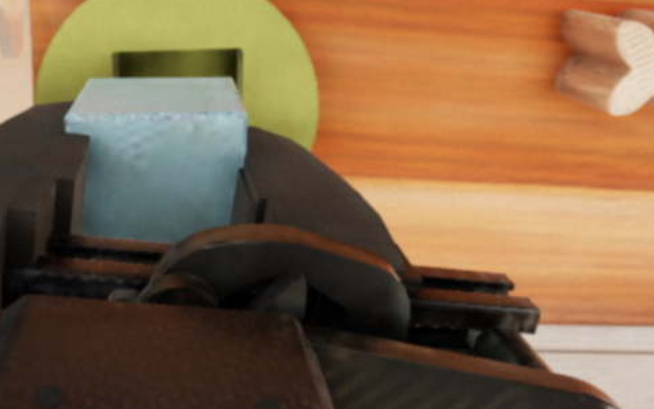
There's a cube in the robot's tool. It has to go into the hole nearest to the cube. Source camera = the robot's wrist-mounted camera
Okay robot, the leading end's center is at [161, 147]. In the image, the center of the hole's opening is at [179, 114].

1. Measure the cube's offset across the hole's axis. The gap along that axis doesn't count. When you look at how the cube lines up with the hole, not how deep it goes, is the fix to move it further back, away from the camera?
Yes

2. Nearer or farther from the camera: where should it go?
farther

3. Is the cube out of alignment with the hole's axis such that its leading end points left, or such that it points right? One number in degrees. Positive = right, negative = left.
0

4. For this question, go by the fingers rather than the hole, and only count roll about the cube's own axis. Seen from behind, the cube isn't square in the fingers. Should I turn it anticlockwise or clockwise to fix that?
clockwise

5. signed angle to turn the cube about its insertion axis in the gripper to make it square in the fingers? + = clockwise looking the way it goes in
+7°

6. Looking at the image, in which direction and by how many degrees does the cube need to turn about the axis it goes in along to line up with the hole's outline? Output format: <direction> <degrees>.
counterclockwise 2

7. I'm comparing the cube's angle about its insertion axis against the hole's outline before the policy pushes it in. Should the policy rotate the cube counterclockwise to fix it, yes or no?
Yes.

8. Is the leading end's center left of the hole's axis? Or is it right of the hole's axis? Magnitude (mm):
left, 3.8 mm

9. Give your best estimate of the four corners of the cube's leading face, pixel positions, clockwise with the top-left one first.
[88, 76], [232, 76], [229, 212], [93, 215]

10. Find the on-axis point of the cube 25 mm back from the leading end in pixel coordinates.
[159, 195]

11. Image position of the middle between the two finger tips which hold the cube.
[160, 170]

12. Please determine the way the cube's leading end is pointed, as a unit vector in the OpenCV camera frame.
[-0.10, -0.27, 0.96]

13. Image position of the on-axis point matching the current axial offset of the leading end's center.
[180, 151]

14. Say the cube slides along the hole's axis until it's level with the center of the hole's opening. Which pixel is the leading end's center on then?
[164, 111]

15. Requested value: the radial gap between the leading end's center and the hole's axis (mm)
3.9 mm
